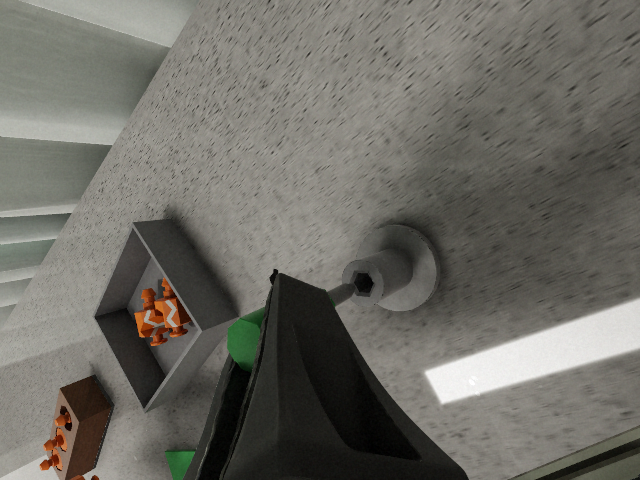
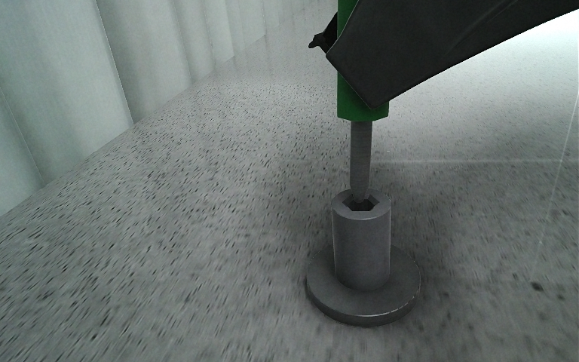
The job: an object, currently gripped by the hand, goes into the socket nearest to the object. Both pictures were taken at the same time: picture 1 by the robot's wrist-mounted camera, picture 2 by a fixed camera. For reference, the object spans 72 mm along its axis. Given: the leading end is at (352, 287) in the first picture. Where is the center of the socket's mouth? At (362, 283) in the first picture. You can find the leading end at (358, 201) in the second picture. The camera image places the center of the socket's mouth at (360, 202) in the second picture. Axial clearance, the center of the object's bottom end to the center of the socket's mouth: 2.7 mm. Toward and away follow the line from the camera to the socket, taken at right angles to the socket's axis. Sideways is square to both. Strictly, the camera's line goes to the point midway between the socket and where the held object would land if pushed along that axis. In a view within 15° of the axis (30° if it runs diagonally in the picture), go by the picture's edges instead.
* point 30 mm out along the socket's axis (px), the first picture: (324, 300)
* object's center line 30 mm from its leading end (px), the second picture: (361, 120)
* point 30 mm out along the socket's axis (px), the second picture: (359, 126)
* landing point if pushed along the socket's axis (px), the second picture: (358, 207)
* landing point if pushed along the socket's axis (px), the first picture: (355, 285)
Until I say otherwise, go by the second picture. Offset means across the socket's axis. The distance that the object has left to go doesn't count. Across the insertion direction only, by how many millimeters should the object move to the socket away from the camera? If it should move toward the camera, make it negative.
+3.6 mm
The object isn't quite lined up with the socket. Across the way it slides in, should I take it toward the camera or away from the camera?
away
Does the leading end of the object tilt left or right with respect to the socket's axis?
left
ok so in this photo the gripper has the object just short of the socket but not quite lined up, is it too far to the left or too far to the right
too far to the left
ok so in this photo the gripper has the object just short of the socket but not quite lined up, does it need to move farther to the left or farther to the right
farther to the right
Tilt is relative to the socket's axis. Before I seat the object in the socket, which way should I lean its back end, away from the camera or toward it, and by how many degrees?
Toward the camera, by 4 degrees.
